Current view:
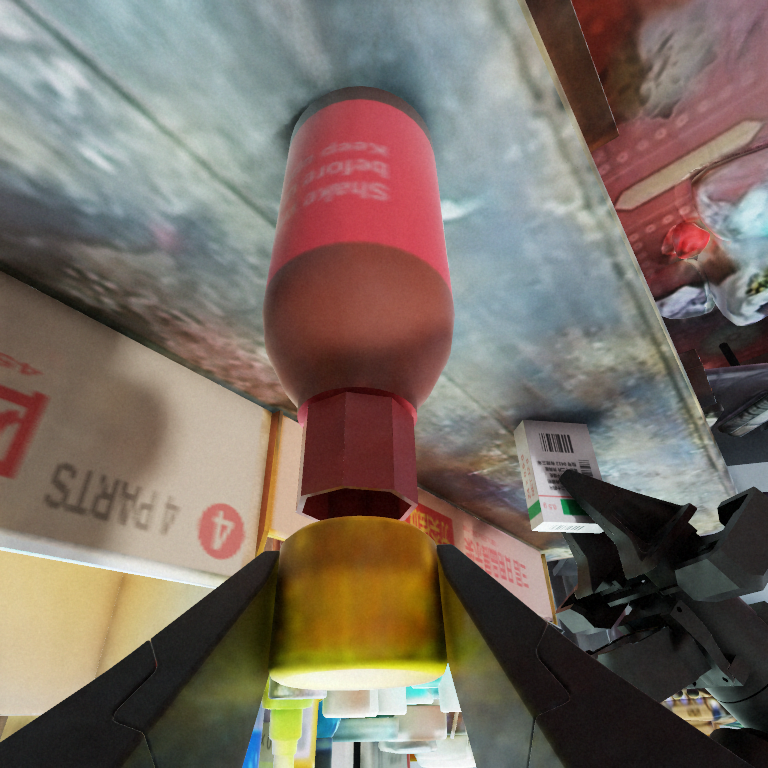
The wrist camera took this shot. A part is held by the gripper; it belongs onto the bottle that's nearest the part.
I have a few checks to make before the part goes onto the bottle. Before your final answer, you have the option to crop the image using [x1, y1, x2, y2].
[160, 440, 450, 730]
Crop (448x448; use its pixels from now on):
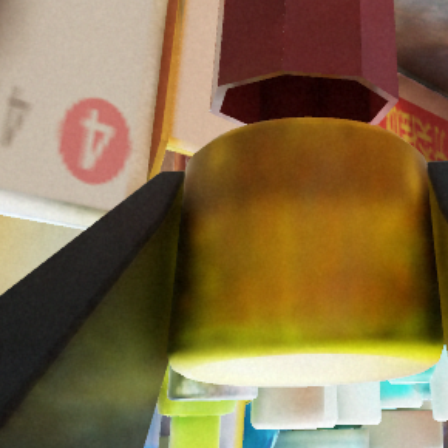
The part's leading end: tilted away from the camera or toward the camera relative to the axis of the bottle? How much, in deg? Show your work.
If it were straight, the part would be seen about 74° from end-on
It's seen about 70° from end-on
Its tail end leans 74 - 70 = 4° toward the camera, so its leading end points away from the camera
=> away, 4°
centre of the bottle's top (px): [302, 106]
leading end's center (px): [307, 158]
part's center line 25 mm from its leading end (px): [306, 358]
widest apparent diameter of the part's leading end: 229 px
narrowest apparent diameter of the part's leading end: 83 px
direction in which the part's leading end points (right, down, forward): [-0.03, -0.79, 0.61]
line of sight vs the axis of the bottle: 70°
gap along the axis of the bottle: 7.8 mm
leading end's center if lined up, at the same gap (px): [302, 158]
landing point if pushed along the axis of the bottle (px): [308, 106]
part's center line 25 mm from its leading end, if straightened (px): [304, 360]
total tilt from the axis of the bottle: 4°
